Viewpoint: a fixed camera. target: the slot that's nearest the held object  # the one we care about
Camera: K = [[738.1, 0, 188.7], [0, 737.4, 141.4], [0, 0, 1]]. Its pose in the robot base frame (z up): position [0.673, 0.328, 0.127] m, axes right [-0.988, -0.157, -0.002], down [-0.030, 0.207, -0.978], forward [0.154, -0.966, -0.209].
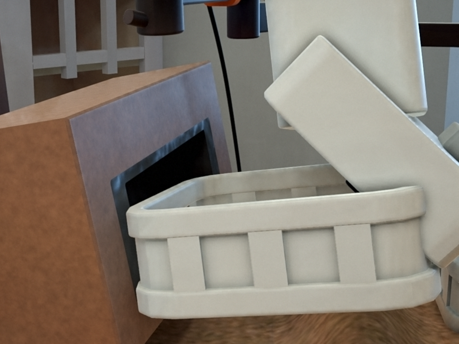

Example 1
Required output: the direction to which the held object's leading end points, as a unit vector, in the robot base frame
[0.98, -0.10, -0.16]
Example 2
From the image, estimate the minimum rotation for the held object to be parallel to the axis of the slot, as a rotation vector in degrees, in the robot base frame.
[0, 2, -3]
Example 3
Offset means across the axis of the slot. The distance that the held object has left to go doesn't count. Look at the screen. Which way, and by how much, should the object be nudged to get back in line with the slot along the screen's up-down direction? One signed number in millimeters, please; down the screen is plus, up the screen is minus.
-13 mm
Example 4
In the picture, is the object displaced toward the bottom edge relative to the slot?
Yes
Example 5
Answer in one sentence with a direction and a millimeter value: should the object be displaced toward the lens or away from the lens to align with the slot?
It should be displaced 27 mm away from the lens.
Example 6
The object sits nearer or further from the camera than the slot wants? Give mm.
Nearer, 27 mm.
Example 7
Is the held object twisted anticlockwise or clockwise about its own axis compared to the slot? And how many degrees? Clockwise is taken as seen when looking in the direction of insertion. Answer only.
clockwise, 7°
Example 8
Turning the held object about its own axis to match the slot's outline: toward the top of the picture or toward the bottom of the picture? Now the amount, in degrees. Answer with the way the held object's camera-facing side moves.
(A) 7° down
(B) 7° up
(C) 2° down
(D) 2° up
A
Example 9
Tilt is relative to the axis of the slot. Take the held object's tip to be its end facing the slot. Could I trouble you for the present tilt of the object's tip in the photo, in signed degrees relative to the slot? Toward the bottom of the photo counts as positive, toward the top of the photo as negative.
-2°
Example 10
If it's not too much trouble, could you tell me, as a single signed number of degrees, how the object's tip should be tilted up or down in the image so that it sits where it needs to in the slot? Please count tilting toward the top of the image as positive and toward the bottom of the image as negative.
-2°
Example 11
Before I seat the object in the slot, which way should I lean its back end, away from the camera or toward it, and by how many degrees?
Toward the camera, by 3 degrees.
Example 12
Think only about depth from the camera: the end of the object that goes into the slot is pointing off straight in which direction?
Toward the camera
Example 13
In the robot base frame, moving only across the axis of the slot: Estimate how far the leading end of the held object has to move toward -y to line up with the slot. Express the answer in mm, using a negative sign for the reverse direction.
+29
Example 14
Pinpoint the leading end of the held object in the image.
(163, 237)
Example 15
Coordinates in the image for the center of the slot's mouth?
(178, 194)
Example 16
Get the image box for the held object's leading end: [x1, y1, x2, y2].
[120, 179, 196, 312]
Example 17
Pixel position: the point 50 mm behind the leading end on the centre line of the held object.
(333, 224)
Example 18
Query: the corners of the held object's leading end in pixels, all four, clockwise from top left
(120, 210), (186, 179), (196, 257), (133, 312)
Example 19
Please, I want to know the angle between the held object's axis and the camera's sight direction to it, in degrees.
71°
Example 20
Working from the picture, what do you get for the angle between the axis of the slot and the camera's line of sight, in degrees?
69°
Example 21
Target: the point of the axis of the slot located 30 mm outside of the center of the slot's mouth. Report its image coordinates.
(265, 184)
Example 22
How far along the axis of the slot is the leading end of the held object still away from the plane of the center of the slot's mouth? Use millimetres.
4 mm
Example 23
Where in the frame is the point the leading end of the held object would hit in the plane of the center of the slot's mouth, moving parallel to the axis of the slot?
(150, 238)
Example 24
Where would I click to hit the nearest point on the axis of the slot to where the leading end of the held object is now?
(190, 193)
